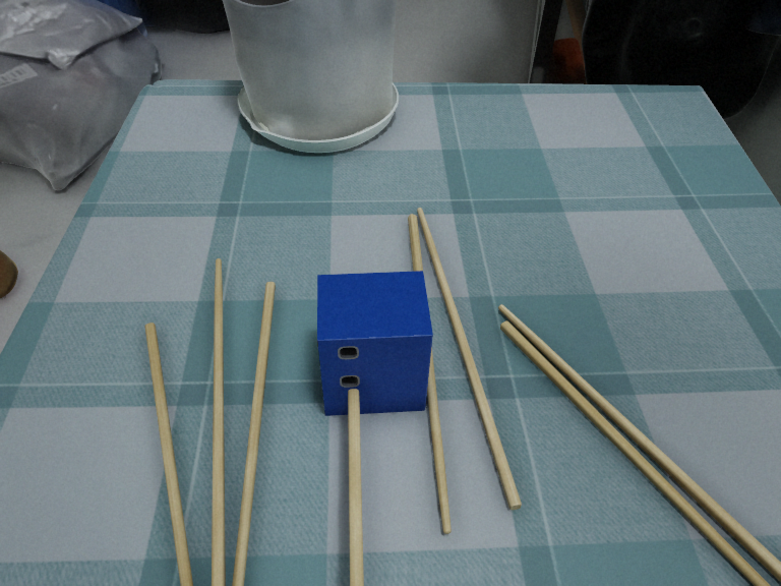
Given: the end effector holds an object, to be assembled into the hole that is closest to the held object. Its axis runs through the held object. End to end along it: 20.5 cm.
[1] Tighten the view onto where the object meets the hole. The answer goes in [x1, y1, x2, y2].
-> [300, 340, 410, 450]
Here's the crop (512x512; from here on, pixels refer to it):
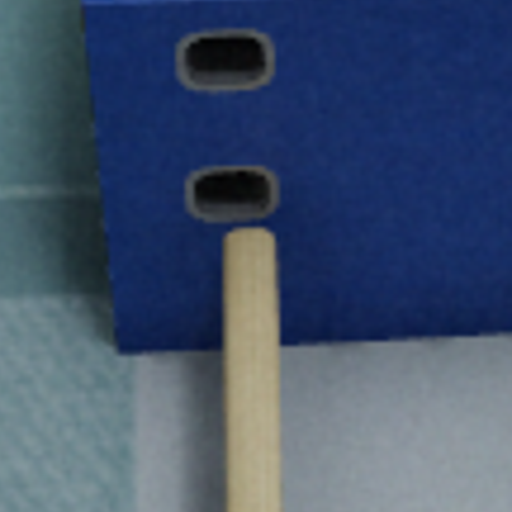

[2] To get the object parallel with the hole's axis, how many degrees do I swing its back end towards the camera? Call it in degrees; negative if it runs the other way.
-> -7

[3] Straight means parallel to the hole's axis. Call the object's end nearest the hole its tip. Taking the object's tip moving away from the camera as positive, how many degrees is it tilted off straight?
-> 7°

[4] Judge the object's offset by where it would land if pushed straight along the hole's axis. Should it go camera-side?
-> Yes.

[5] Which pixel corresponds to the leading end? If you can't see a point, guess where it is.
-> x=249, y=244

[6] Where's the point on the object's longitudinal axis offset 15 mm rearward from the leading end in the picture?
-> x=251, y=365

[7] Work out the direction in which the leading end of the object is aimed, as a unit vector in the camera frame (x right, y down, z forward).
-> [-0.06, -0.64, 0.77]

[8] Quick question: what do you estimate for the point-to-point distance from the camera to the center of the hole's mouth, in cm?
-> 29.3 cm

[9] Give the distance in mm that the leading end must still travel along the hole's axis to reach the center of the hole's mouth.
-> 2.4 mm

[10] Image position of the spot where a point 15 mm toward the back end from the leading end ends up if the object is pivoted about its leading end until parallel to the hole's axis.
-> x=254, y=376

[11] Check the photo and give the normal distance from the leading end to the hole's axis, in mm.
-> 5.4
